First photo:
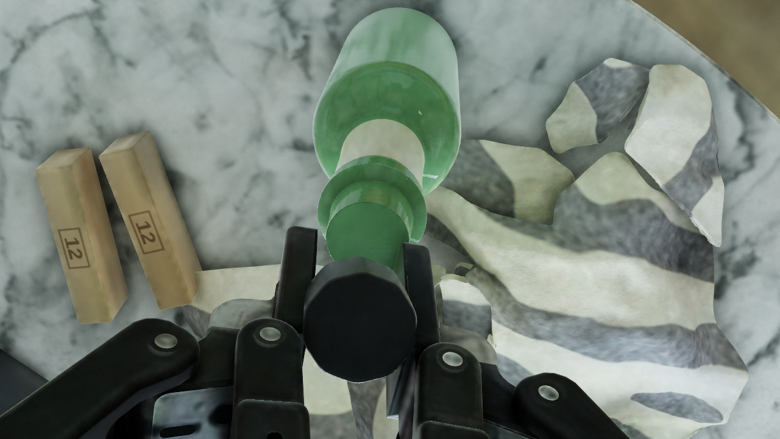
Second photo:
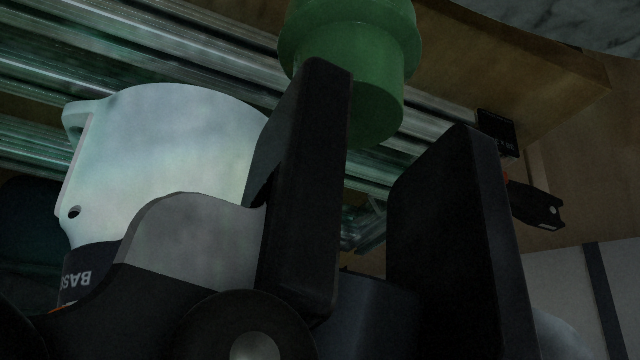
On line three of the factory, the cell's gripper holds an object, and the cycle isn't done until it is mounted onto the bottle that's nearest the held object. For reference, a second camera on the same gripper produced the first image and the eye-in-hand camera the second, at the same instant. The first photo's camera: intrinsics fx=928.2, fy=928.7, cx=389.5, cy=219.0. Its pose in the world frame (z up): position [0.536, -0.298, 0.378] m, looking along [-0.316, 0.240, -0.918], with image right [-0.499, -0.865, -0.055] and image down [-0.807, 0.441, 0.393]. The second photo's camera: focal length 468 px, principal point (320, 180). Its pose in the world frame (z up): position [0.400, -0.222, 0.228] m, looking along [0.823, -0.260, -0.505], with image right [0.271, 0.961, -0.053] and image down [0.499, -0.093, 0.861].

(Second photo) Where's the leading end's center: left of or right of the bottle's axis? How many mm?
0.6 mm right
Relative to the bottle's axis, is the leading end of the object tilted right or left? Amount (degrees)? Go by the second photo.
11° right
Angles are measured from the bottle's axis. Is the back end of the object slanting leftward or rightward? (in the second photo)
It slants leftward.
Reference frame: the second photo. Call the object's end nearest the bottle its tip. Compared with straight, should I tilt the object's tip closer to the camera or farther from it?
Farther from the camera.
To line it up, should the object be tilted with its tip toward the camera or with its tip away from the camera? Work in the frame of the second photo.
Tilt it 10° with its tip away from the camera.
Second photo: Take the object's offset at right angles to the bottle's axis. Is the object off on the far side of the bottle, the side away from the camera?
No
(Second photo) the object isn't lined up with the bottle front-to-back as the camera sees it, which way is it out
forward, toward the camera
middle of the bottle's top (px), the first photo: (367, 240)
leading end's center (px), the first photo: (355, 308)
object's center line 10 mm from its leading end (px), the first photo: (358, 322)
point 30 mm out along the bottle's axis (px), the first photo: (356, 299)
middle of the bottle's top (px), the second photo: (346, 118)
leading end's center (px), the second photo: (345, 282)
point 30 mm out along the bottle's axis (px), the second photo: (341, 282)
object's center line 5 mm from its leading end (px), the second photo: (337, 318)
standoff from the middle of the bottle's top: 30.6 mm
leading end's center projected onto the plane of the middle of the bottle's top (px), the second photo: (349, 113)
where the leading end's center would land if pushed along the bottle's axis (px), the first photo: (367, 247)
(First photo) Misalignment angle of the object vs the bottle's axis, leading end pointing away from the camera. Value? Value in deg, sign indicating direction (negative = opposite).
13
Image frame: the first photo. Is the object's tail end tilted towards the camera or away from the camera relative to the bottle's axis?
towards
